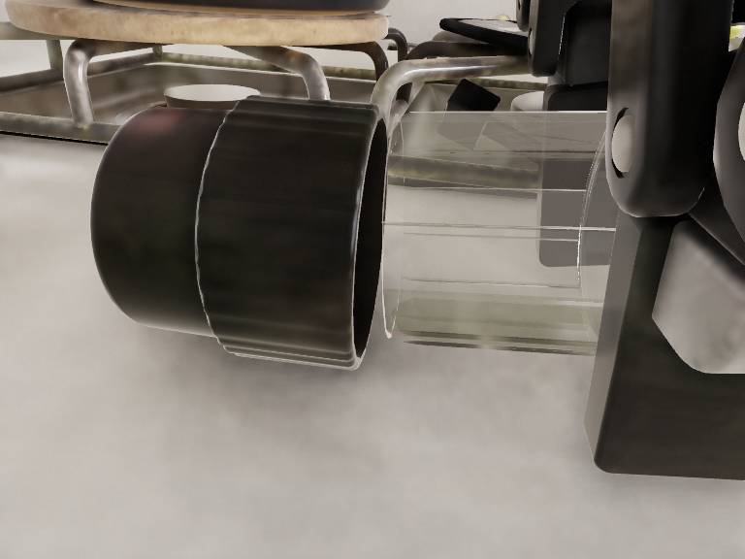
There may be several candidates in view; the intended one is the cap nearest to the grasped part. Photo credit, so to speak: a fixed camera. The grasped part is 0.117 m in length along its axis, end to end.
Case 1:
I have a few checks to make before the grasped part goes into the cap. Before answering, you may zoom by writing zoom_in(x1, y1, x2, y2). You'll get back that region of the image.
zoom_in(260, 0, 710, 450)
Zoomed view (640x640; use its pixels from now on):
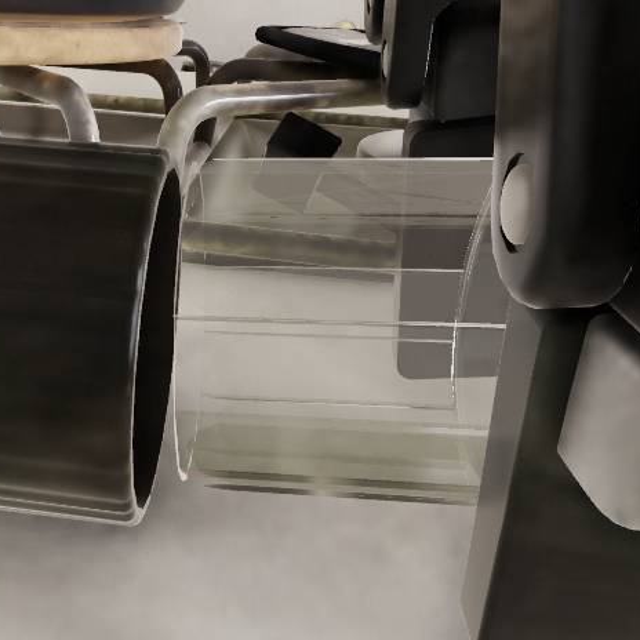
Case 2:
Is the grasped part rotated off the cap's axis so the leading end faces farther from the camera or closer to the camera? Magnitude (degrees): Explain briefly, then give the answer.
If it were straight, the grasped part would be seen about 87° from end-on
It's seen about 85° from end-on
Its back end leans 87 - 85 = 2° closer to the camera, so its leading end points farther from the camera
Final answer: farther, 2 degrees
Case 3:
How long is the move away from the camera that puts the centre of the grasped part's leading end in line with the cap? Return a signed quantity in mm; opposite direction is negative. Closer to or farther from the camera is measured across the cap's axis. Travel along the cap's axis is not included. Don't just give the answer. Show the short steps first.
Leading end at (191, 325), cap at (160, 342)
Gap along the axis ≈ 3.5 mm
Pushed straight in, it lands at (161, 322)
Its miss has a component of 0.6 px closer to the camera
Scale that way ≈ 0.86 px/mm
Offset = 0.6 / 0.86 = 0.7 mm
Final answer: 0.7
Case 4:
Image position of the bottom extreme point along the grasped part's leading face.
(184, 481)
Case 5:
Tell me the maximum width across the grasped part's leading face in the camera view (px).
319 px
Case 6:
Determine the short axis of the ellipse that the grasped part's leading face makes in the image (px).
30 px
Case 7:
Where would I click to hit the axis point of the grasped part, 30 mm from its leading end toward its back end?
(461, 334)
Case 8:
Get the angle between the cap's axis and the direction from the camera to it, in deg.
84 degrees
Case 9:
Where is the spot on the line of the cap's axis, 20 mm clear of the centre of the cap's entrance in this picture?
(331, 358)
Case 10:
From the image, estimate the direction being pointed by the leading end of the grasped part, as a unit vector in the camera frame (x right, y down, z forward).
[-0.99, -0.05, 0.13]
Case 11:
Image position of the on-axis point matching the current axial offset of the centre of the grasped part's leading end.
(189, 344)
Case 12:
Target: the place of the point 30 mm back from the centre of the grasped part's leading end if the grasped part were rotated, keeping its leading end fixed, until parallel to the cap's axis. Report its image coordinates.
(457, 350)
